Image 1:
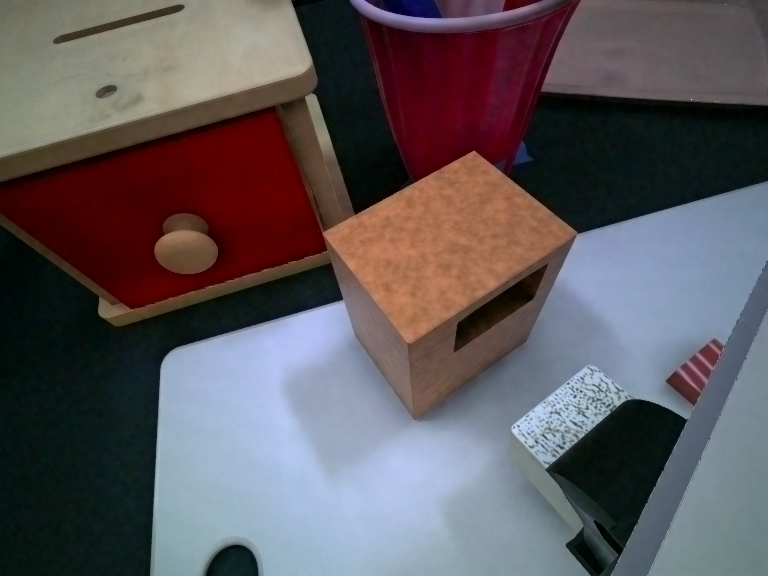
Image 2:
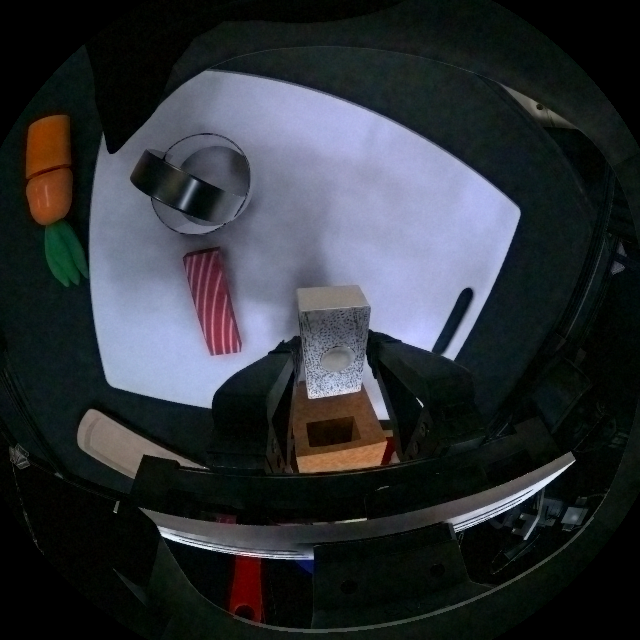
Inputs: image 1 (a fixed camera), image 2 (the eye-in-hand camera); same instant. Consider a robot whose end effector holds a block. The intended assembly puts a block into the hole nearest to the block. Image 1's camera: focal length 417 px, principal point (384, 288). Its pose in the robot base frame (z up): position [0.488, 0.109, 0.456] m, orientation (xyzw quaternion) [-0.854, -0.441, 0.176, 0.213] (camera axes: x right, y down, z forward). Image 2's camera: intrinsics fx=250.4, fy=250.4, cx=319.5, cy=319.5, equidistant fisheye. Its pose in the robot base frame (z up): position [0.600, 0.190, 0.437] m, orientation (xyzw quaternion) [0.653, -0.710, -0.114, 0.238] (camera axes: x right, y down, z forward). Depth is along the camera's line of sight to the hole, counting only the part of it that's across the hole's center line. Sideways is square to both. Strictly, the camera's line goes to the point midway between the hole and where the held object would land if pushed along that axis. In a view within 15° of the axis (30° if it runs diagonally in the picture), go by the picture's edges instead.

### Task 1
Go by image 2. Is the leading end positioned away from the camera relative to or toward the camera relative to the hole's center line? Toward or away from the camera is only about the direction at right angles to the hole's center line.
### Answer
away

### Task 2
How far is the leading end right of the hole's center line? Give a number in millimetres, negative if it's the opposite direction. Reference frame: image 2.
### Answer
-0.6

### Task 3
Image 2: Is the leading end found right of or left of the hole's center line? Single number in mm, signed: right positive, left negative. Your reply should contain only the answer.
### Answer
-0.6

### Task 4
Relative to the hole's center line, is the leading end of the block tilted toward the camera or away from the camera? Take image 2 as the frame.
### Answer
away

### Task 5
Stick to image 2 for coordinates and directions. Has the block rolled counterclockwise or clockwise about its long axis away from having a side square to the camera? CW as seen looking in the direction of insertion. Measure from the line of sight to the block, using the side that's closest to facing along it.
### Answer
counterclockwise

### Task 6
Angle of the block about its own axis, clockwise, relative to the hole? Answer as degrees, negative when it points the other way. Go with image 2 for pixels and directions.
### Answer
1

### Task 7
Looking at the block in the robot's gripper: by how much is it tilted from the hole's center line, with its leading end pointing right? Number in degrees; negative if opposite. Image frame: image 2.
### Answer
0

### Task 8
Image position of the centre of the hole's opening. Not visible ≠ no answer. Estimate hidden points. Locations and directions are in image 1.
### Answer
(499, 309)

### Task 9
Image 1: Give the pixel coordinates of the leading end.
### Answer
(546, 408)

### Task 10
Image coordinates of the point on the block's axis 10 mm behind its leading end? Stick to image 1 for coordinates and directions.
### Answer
(571, 431)

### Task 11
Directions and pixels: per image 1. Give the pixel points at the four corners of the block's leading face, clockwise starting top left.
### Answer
(508, 427), (590, 361), (578, 391), (504, 452)

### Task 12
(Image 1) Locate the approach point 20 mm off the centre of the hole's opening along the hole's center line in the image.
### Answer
(544, 355)

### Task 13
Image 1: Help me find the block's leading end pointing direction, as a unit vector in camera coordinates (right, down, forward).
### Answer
[-0.55, -0.58, 0.61]

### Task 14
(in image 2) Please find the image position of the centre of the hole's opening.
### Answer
(332, 431)

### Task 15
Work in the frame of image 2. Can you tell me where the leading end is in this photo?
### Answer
(331, 383)

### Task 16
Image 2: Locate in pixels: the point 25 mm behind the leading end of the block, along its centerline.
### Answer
(331, 359)

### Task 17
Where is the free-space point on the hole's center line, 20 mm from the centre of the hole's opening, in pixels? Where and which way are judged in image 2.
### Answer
(332, 414)

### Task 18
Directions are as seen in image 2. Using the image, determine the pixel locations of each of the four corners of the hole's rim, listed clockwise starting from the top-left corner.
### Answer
(305, 422), (353, 415), (361, 439), (309, 448)

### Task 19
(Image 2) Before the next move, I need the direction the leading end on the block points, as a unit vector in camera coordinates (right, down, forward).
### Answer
[0.03, 0.79, 0.62]

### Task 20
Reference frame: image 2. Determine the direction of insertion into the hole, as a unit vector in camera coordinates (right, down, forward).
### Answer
[0.04, 0.87, 0.49]

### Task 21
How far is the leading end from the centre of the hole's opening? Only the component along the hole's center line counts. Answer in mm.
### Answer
30.6 mm

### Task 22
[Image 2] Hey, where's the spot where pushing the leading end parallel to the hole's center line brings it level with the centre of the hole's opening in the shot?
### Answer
(332, 411)

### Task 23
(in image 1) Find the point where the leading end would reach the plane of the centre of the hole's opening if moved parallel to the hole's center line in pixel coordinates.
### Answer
(485, 339)
